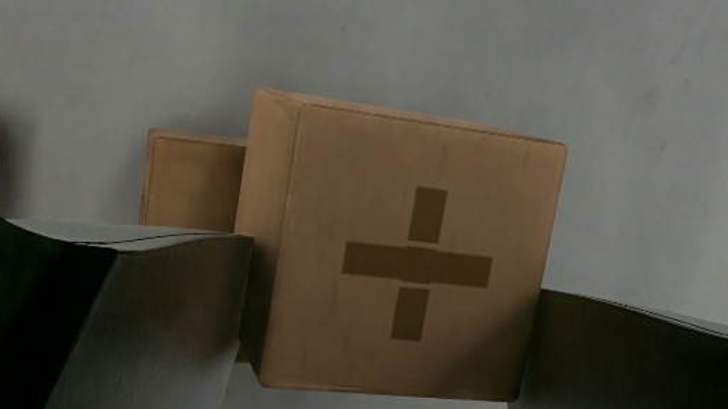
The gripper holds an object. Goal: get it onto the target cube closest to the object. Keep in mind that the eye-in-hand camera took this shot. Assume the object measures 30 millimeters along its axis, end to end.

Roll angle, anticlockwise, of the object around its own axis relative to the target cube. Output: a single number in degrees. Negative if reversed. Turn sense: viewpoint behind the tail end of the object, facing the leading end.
-1.2
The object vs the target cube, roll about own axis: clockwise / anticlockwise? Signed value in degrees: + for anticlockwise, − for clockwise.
-1.2
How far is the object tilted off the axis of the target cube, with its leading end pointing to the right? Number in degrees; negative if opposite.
-1.3
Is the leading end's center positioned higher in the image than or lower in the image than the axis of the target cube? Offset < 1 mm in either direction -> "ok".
higher
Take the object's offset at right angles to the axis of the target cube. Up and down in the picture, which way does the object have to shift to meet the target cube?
Down
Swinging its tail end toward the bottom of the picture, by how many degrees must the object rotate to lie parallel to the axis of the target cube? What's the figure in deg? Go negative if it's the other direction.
-3.1
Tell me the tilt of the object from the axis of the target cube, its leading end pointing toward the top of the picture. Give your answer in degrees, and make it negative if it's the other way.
3.1
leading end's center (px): [347, 212]
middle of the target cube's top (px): [254, 258]
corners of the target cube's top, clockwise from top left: [152, 134], [375, 161], [347, 371], [128, 359]
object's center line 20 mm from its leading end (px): [390, 244]
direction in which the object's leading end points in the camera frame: [-0.28, -0.19, 0.94]
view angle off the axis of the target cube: 12.8°
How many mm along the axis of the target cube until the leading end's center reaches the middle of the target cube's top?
Unclear when looking along the axis: about 0 to 8 mm. A look from the side would help.
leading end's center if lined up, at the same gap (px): [257, 262]
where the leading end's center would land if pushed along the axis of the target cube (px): [341, 209]
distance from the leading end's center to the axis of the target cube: 14 mm
